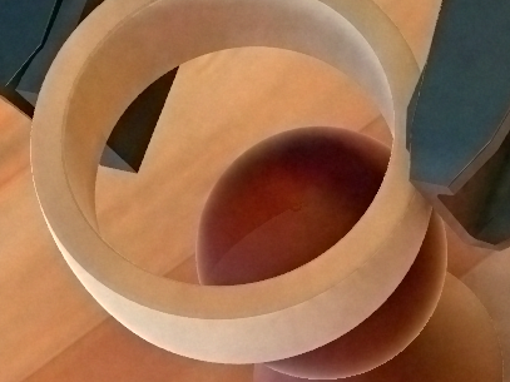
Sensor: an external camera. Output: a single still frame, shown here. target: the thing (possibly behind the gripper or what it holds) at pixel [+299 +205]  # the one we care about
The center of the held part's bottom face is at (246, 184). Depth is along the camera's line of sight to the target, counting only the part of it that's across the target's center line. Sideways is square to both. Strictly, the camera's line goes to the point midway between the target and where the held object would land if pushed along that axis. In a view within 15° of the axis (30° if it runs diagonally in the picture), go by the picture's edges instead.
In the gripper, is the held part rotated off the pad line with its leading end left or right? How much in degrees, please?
13 degrees left

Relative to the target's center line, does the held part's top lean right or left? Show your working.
Leading end at (246, 184)
10 mm back along its center line: (234, 148)
If it were straight, that would be at (228, 149)
The difference has a component of 6.3 px right
At about 9.65 px/mm, that's 6.3 / 9.65 = 0.7 mm
Its top leans asin(0.7 / 10) = 4° that way, so its leading end points left
Final answer: Right
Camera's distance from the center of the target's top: 19.5 cm
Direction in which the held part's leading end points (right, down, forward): [0.11, 0.39, 0.92]
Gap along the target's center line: 10.2 mm
